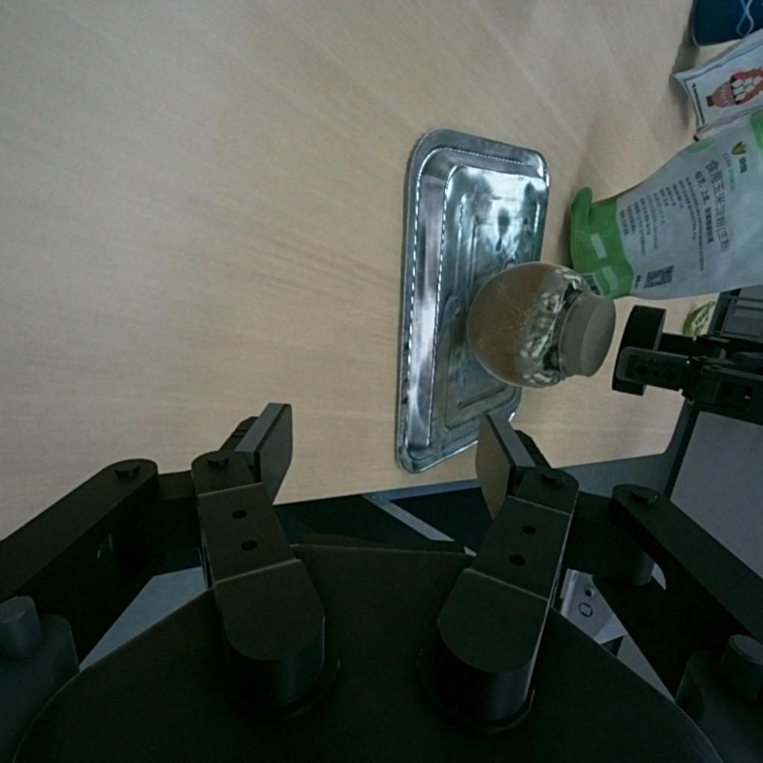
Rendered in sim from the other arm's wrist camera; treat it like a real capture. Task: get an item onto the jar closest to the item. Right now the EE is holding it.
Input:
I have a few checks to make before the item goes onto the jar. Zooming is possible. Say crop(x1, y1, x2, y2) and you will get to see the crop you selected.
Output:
crop(520, 260, 670, 410)
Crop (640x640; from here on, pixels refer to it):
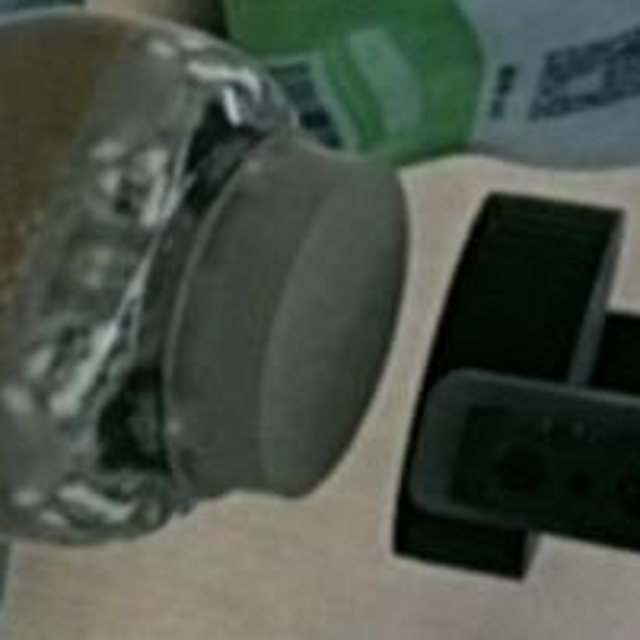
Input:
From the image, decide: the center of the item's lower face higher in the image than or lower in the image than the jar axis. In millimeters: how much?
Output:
lower, 4 mm
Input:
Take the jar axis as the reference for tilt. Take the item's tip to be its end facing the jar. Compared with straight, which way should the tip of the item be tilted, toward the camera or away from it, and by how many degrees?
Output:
Away from the camera, 10.4°
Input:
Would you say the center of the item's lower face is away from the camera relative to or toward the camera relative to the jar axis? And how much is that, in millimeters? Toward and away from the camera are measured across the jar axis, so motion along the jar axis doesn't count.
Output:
away, 34 mm
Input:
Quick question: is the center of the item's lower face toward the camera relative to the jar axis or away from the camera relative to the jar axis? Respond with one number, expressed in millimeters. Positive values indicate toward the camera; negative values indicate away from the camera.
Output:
-34
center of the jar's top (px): (337, 333)
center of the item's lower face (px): (444, 376)
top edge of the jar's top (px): (385, 159)
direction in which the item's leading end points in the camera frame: [-0.82, -0.23, 0.53]
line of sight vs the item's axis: 84.4°
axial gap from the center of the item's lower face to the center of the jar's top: 7 mm
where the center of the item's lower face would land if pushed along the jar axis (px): (400, 367)
